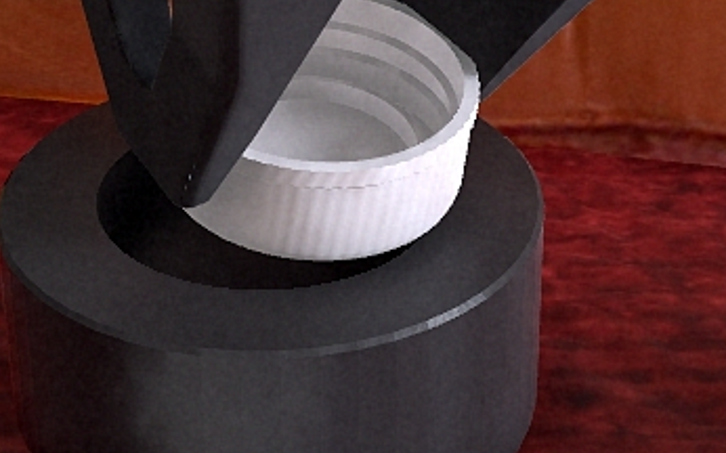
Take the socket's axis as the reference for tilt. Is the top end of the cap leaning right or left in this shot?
Right.

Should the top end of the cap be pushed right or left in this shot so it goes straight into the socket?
Left.

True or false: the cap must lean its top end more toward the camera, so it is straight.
False

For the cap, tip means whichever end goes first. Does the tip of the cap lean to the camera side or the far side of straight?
It leans to the far side, by 7°.

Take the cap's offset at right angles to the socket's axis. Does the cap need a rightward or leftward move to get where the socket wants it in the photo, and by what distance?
Leftward, 5 mm

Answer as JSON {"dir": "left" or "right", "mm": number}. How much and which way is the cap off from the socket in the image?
{"dir": "right", "mm": 5}
